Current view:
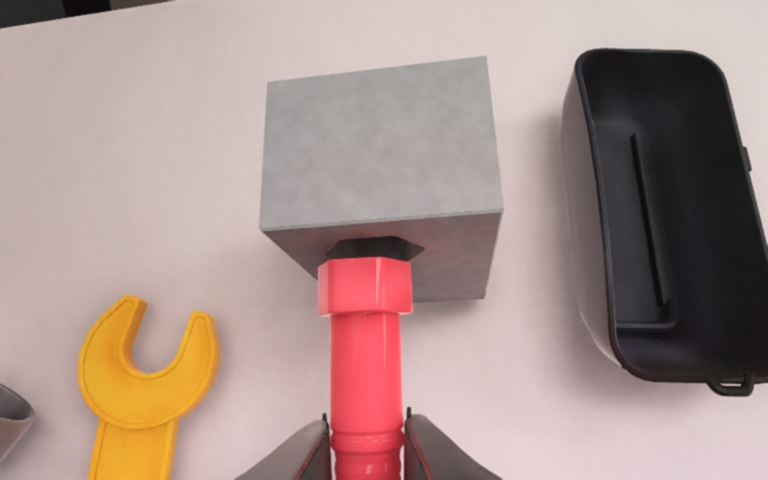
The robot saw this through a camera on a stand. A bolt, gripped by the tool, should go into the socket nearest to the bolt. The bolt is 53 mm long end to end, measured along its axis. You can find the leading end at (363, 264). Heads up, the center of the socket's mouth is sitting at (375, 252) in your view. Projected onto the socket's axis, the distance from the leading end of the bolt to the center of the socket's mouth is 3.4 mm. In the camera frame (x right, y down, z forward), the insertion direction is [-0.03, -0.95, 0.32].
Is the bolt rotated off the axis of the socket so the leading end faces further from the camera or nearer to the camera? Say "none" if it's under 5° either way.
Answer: nearer
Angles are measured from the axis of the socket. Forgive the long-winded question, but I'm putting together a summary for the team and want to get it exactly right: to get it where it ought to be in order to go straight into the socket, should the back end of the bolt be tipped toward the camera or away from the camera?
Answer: Toward
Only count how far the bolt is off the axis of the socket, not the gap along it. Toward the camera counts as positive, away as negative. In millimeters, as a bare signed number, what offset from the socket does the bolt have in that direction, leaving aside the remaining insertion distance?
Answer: 2
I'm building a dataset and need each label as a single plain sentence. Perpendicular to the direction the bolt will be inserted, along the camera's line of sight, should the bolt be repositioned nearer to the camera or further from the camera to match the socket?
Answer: It should be repositioned further from the camera.
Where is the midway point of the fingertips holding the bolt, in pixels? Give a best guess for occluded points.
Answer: (367, 443)
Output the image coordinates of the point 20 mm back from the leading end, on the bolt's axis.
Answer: (365, 357)
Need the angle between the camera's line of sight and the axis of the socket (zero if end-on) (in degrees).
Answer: 72
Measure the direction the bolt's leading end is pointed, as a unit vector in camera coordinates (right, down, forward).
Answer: [-0.03, -0.98, 0.21]
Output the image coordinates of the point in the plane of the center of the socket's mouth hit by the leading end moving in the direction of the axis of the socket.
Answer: (363, 250)
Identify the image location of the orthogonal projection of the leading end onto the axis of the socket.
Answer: (375, 266)
